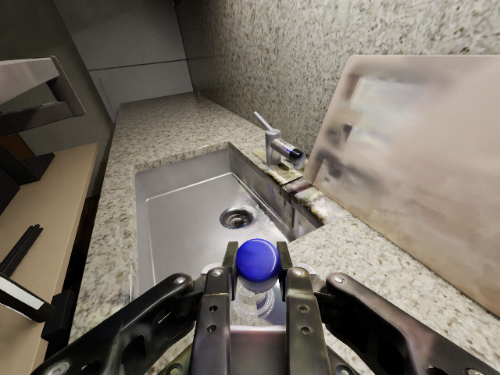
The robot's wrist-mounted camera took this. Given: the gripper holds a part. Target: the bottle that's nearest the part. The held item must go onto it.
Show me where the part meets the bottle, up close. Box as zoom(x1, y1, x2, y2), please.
zoom(200, 220, 300, 320)
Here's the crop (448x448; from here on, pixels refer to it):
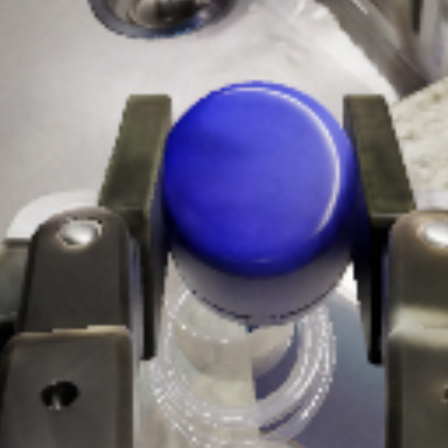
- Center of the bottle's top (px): (227, 270)
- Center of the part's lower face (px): (261, 226)
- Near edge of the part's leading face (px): (275, 327)
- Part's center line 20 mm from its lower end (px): (256, 173)
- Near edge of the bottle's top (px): (235, 348)
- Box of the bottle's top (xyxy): [152, 202, 302, 348]
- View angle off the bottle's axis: 29°
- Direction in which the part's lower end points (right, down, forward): [0.07, 0.70, 0.71]
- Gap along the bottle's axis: 8.7 mm
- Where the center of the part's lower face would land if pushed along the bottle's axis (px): (264, 255)
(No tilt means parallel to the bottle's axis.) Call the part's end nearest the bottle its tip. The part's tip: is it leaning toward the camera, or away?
away
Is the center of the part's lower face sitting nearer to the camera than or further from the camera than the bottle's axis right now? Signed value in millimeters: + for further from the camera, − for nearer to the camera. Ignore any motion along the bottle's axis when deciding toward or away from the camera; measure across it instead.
1.9
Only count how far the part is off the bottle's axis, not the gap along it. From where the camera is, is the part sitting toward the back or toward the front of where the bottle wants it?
back
